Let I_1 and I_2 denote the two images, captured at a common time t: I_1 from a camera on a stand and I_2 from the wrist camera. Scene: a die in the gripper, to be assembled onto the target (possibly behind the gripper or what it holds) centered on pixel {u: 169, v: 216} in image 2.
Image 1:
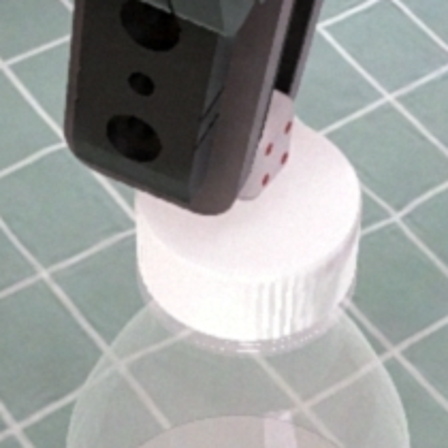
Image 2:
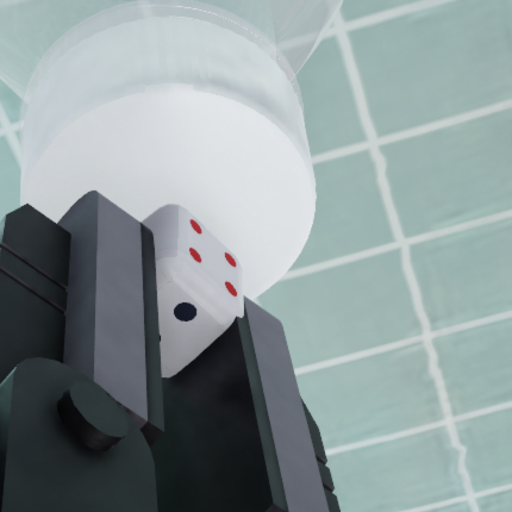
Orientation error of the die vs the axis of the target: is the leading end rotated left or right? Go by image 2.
right
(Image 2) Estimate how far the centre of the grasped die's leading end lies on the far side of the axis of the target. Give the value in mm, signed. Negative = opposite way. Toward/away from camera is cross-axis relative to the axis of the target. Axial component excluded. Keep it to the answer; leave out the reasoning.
+2.3
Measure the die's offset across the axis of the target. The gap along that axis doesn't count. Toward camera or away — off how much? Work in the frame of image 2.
2.3 mm away from the camera.
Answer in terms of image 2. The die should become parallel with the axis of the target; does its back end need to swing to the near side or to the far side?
far side
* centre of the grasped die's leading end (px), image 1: (233,170)
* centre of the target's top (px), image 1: (250,187)
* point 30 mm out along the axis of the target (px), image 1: (256,9)
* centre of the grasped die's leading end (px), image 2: (170,258)
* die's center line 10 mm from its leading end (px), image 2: (167,316)
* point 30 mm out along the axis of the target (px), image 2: (187,424)
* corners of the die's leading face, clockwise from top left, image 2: (90,253), (174,189), (249,262), (166,322)
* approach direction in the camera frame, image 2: [-0.04, -0.59, 0.81]
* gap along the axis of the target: 3.9 mm
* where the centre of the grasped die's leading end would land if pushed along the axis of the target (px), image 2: (168,234)
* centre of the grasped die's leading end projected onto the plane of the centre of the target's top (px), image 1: (233,190)
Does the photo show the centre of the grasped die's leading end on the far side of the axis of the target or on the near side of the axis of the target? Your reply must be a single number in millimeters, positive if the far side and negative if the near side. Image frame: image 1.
-0.6
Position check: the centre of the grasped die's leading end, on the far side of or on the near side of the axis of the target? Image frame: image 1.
near side
